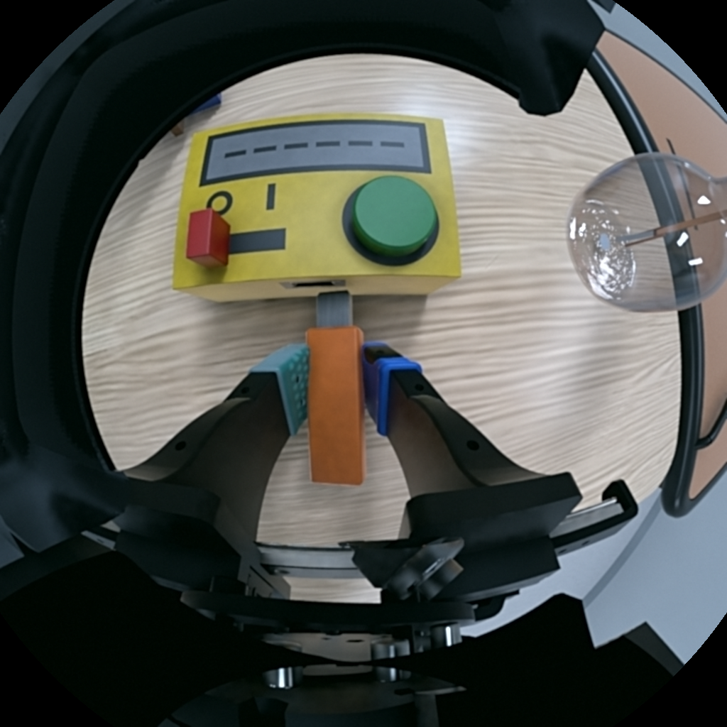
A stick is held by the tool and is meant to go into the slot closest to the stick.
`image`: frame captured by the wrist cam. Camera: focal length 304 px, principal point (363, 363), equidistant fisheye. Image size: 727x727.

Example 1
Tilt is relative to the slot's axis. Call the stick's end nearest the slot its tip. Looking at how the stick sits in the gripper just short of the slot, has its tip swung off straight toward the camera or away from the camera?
Its tip has swung 7° away from the camera.
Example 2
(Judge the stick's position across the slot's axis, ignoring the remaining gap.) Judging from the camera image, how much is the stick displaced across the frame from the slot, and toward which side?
8 mm toward the right
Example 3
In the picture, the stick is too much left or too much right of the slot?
Too much right
